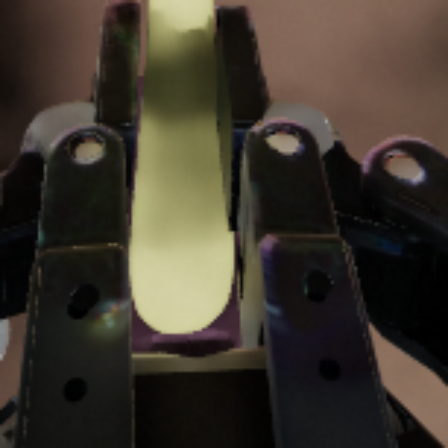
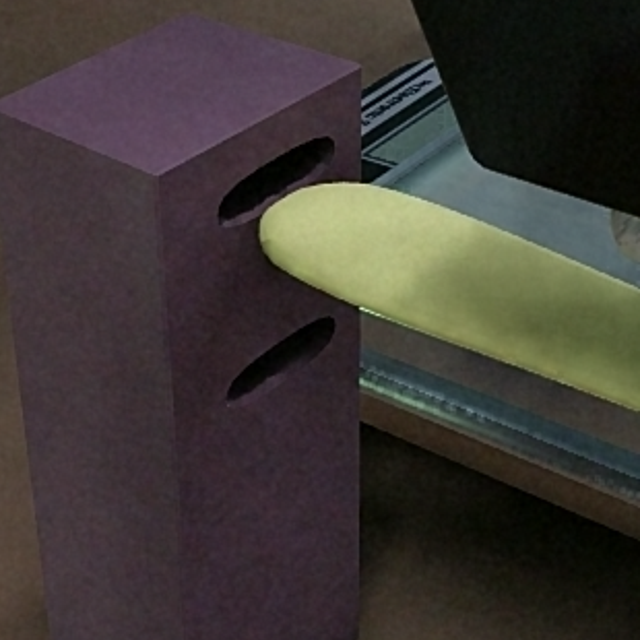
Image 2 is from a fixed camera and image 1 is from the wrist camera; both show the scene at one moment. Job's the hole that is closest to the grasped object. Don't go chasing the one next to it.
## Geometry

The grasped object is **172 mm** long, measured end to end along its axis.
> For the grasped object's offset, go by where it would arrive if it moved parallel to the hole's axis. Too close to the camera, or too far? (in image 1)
Too far.
